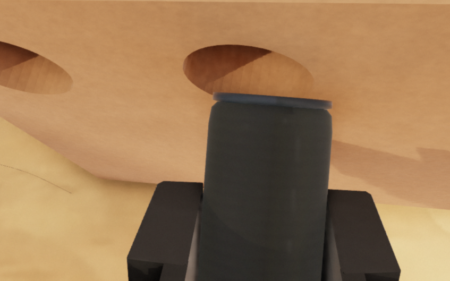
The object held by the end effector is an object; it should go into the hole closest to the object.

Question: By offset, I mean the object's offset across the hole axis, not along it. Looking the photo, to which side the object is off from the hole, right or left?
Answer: Right

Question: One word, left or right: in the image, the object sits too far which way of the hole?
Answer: right

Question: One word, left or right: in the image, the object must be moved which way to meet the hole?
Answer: left

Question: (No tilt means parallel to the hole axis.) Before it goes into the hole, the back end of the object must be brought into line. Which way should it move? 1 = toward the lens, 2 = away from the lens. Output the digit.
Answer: 1

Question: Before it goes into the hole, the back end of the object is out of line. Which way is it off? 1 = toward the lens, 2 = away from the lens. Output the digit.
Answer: 2

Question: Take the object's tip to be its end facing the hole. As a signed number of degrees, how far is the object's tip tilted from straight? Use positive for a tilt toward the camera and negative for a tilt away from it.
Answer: +23°

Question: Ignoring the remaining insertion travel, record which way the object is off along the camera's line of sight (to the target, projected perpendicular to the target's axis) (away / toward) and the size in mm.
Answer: Toward, 5.3 mm

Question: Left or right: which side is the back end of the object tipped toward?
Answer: Right

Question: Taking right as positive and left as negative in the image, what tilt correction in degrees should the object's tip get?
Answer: 4°
